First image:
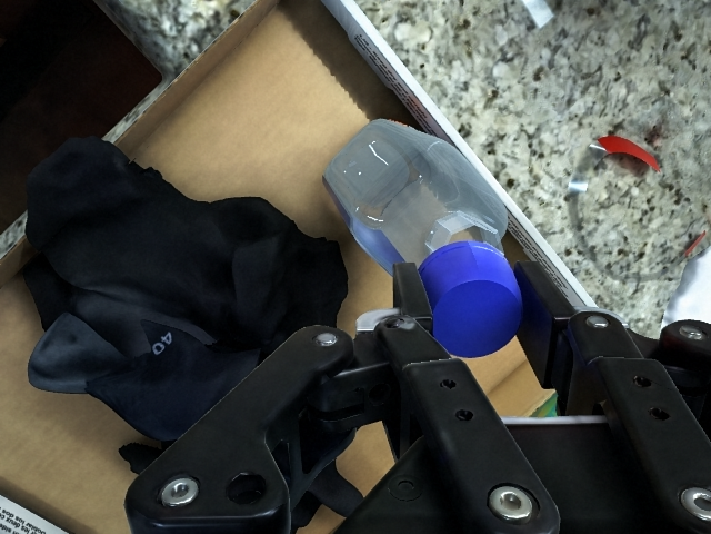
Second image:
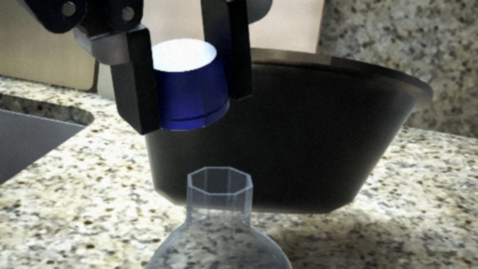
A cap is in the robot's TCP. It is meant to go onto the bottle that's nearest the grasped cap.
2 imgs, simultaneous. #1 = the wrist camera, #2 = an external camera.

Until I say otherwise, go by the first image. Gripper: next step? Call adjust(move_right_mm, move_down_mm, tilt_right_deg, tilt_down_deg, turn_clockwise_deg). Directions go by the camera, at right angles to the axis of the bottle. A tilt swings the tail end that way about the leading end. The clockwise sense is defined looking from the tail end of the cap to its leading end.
adjust(15.2, 0.1, 9, -5, 0)
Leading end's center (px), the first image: (461, 286)
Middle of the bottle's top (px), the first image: (471, 255)
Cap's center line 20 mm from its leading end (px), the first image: (475, 317)
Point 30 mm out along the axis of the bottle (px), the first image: (506, 282)
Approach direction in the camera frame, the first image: [-0.17, -0.32, 0.93]
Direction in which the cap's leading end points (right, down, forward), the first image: [-0.01, -0.41, 0.91]
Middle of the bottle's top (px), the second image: (219, 180)
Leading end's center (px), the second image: (185, 109)
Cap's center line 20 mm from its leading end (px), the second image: (180, 58)
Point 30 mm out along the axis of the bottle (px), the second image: (223, 106)
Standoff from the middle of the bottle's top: 31.0 mm
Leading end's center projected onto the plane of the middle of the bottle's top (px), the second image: (183, 187)
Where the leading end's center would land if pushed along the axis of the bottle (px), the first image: (432, 256)
